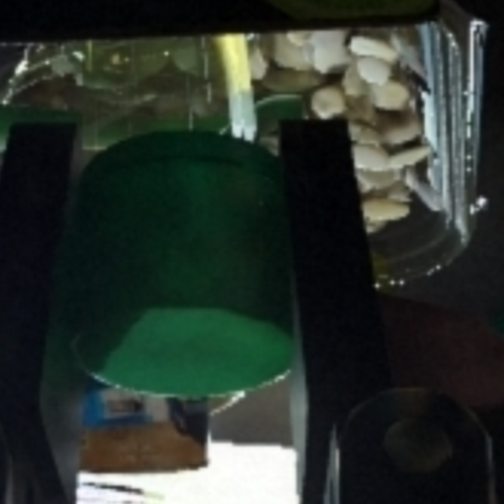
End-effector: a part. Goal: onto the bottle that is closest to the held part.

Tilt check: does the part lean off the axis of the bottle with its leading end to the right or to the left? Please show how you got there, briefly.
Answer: Leading end at [188, 194]
10 mm back along its center line: [186, 273]
If it were straight, that would be at [195, 276]
The difference has a component of 8.4 px to the left
At about 9.48 px/mm, that's 8.4 / 9.48 = 0.9 mm
Its back end leans asin(0.9 / 10) = 5° that way, so its leading end points to the right
=> right
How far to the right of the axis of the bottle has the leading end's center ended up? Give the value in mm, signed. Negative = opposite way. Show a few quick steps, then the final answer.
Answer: Leading end at [188, 194], bottle at [168, 145]
Gap along the axis ≈ 5.0 mm
Pushed straight on, it lands at [184, 156]
Its miss has a component of 15.7 px to the right
Scale that way ≈ 8.91 px/mm
Offset = 15.7 / 8.91 = 1.8 mm
=> 1.8
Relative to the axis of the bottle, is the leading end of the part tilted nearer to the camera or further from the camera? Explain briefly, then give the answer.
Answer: Leading end at [188, 194]
10 mm back along its center line: [186, 273]
If it were straight, that would be at [195, 276]
The difference has a component of 3.3 px nearer to the camera
At about 3.85 px/mm, that's 3.3 / 3.85 = 0.9 mm
Its back end leans asin(0.9 / 10) = 5° that way, so its leading end points further from the camera
=> further
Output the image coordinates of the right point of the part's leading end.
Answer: [299, 193]
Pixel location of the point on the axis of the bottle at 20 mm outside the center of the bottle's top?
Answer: [181, 312]
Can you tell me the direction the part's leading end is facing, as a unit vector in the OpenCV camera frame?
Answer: [0.00, -0.72, 0.70]
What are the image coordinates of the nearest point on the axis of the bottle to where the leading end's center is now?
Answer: [171, 184]
